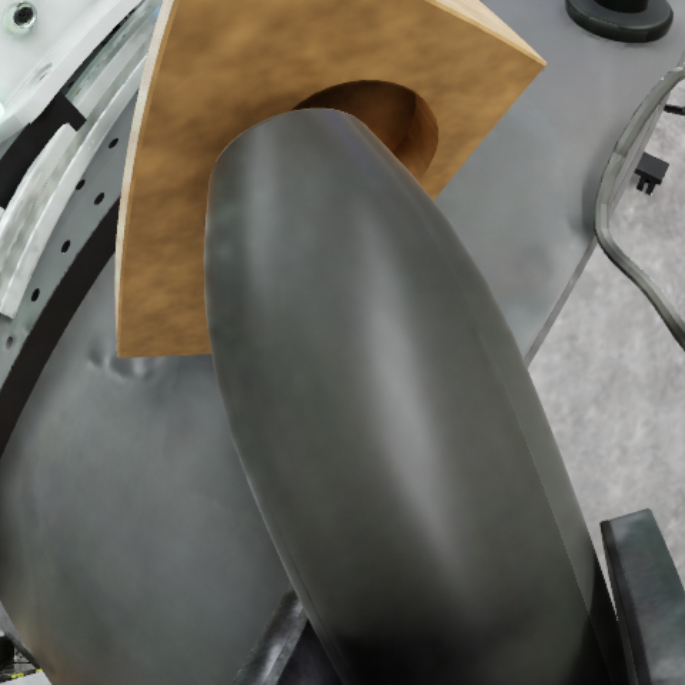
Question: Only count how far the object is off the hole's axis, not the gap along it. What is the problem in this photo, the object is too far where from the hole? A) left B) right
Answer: A
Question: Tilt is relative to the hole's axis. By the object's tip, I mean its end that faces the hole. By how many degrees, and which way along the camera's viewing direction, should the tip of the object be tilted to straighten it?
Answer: 16° away from the camera
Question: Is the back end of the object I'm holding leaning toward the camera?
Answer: No.
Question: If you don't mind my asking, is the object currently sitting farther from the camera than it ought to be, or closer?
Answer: closer
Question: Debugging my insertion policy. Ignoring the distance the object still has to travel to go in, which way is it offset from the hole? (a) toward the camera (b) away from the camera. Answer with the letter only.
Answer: a
